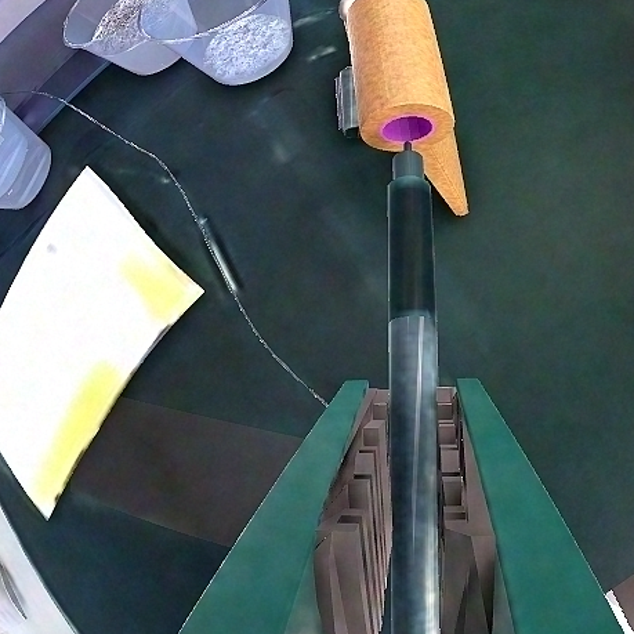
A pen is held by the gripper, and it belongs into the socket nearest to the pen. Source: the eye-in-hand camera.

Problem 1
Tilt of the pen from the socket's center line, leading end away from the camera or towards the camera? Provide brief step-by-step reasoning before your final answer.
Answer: If it were straight, the pen would be seen about 60° from end-on
It's seen about 48° from end-on
Its back end leans 60 - 48 = 12° towards the camera, so its leading end points away from the camera
Answer: away

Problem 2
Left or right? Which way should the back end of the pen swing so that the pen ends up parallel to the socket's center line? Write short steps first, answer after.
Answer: Leading end at (407, 142)
50 mm back along its center line: (412, 347)
If it were straight, that would be at (436, 354)
The difference has a component of 21.1 px left
At about 5.05 px/mm, that's 21.1 / 5.05 = 4.2 mm
Its back end leans asin(4.2 / 50) = 5° that way, so its leading end points right
Answer: right

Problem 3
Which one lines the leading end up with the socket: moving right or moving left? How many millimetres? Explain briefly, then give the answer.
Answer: Leading end at (407, 142), socket at (407, 129)
Gap along the axis ≈ 3.6 mm
Pushed straight in, it lands at (405, 129)
Its miss has a component of 2.2 px left
Scale that way ≈ 4.33 px/mm
Offset = 2.2 / 4.33 = 0.5 mm
Answer: 0.5 mm right
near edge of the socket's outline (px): (405, 116)
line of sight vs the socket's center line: 58 deg
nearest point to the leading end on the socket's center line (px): (409, 142)
